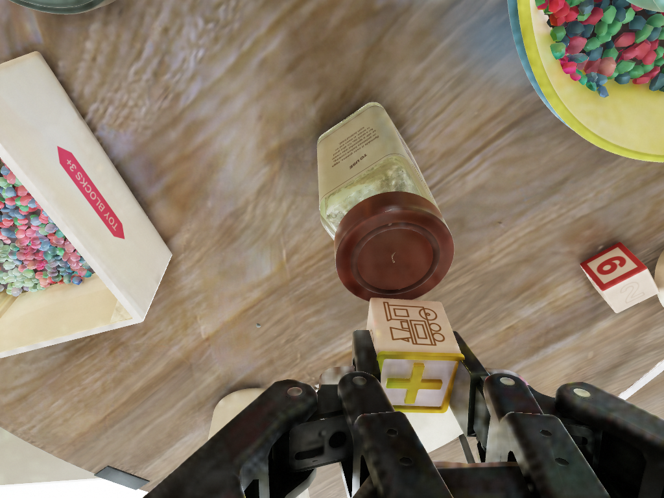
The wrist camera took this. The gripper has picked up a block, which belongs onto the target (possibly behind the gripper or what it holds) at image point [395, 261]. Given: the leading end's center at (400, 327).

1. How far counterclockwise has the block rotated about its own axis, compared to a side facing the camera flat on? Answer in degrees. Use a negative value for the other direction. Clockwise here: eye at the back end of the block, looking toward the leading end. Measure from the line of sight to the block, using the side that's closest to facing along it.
-17

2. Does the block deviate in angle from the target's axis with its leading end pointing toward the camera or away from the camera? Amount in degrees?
away, 6 deg

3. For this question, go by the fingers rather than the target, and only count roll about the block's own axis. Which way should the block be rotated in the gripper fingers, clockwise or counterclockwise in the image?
Counterclockwise

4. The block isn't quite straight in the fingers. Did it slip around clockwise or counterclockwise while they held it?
It slipped around clockwise, 2 degrees.

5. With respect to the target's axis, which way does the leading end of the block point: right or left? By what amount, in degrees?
right, 1 deg

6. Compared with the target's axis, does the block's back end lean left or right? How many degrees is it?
left, 1 deg

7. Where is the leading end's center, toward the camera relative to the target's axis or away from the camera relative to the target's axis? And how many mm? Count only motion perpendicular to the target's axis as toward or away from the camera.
away, 30 mm

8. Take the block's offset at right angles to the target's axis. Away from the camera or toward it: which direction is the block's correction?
Toward the camera.

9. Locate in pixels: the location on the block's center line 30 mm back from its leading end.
(413, 385)

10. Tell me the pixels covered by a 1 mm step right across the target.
2.7

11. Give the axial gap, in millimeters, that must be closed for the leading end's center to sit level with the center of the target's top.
5 mm

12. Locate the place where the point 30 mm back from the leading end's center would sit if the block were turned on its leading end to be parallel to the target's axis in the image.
(416, 390)

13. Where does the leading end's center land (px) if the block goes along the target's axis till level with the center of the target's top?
(398, 318)
